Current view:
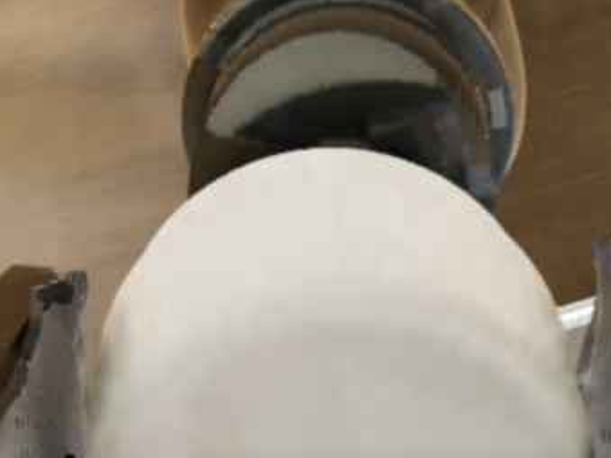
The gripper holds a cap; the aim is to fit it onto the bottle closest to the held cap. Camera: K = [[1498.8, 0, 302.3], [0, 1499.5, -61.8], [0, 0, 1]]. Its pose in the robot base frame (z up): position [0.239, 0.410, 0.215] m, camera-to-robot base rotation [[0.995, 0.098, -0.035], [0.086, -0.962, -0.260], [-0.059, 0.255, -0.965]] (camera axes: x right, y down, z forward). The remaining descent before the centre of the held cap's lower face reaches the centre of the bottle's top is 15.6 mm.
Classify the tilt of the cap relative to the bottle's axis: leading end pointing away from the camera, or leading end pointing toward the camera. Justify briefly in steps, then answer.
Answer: Leading end at [330, 344]
10 mm back along its center line: [335, 420]
If it were straight, that would be at [323, 426]
The difference has a component of 6.9 px toward the camera
At about 14.16 px/mm, that's 6.9 / 14.16 = 0.5 mm
Its tail end leans asin(0.5 / 10) = 3° that way, so its leading end points away from the camera
=> Away

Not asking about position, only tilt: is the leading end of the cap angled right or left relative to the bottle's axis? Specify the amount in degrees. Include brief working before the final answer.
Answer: Leading end at [330, 344]
10 mm back along its center line: [335, 420]
If it were straight, that would be at [323, 426]
The difference has a component of 11.1 px right
At about 16.05 px/mm, that's 11.1 / 16.05 = 0.7 mm
Its tail end leans asin(0.7 / 10) = 4° that way, so its leading end points left
=> 4 deg left

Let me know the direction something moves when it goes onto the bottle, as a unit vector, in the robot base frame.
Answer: [0.00, 0.00, -1.00]

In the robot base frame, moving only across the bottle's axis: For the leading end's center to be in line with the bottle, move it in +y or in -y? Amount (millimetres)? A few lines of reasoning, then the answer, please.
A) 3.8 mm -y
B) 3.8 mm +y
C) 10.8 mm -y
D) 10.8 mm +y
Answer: Move right ≈ -0.1 mm, along [1.00, 0.02, 0.00]
Move away from the camera ≈ -3.8 mm, along [0.02, -1.00, 0.00]
y: -0.1 × 0.02 + -3.8 × -1.0 = 3.8 mm
=> B

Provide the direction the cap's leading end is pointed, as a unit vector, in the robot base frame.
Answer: [-0.07, -0.05, -1.00]

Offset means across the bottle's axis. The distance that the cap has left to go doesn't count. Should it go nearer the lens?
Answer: Yes

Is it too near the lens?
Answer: No
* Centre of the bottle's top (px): [340, 197]
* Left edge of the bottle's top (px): [186, 183]
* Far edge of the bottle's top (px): [329, 336]
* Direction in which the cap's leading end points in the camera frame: [-0.01, -0.21, 0.98]
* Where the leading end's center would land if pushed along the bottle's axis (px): [338, 241]
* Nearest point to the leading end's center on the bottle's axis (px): [332, 293]
